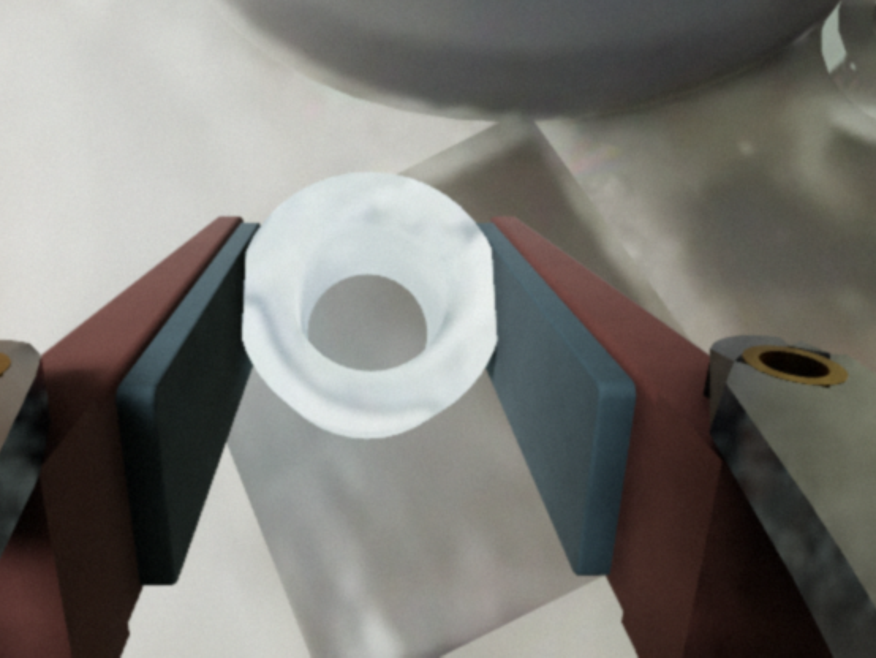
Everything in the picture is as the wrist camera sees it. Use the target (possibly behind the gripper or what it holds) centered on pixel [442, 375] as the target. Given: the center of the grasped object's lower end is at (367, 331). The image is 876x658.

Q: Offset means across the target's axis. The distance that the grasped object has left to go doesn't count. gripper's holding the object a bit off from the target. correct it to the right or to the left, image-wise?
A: to the right
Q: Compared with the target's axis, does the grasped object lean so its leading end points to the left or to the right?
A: Left
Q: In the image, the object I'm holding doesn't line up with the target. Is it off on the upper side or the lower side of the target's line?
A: upper
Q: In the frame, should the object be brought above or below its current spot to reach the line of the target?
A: Below
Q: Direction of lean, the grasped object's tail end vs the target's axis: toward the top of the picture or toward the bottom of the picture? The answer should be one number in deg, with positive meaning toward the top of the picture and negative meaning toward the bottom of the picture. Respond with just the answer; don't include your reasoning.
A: -1
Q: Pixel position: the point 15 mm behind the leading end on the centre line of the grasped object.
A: (369, 313)
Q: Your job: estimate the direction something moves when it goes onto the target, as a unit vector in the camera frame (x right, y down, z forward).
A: [0.15, 0.30, 0.94]
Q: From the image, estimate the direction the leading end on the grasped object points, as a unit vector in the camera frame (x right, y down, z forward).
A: [-0.04, 0.28, 0.96]
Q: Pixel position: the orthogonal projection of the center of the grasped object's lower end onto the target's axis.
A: (440, 369)
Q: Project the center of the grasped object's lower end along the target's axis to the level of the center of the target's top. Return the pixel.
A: (373, 339)
